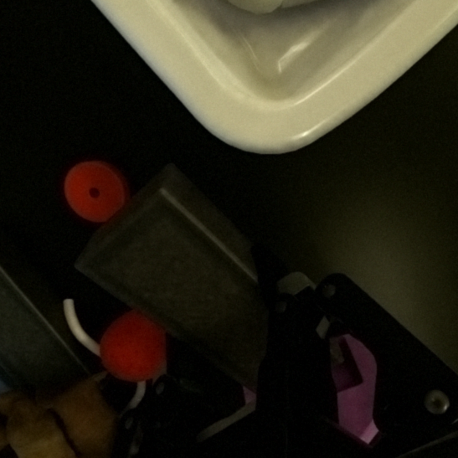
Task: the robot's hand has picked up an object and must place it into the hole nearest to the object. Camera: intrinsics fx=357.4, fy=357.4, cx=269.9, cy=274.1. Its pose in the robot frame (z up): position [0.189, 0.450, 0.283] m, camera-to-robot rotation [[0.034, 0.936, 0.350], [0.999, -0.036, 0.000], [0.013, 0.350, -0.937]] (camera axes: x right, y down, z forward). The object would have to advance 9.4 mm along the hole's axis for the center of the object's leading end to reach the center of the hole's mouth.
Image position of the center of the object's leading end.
x=302, y=364
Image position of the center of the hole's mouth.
x=310, y=374
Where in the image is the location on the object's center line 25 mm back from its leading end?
x=275, y=341
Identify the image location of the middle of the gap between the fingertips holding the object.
x=223, y=283
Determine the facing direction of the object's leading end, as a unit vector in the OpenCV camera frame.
[0.62, 0.61, 0.49]
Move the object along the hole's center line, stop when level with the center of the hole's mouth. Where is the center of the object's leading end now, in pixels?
x=307, y=371
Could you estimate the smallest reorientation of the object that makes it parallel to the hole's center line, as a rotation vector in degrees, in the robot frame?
[-12, 10, -14]
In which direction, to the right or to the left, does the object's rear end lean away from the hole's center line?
Left
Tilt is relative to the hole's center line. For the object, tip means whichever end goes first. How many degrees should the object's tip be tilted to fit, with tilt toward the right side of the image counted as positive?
-18°
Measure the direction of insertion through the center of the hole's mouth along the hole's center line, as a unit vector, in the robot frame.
[0.82, 0.33, -0.48]
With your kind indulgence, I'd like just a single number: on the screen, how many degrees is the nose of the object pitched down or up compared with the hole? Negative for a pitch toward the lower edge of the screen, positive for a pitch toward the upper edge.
-10°
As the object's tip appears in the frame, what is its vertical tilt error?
Tip tilted down
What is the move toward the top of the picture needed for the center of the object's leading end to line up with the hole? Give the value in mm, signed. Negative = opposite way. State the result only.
-2
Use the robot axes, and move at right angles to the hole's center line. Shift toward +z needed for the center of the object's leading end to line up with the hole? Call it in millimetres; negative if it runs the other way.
2
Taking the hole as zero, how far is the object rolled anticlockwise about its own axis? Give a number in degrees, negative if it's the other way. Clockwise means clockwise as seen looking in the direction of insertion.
1
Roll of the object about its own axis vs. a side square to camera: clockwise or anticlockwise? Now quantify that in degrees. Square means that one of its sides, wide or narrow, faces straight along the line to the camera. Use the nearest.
Clockwise, 28°
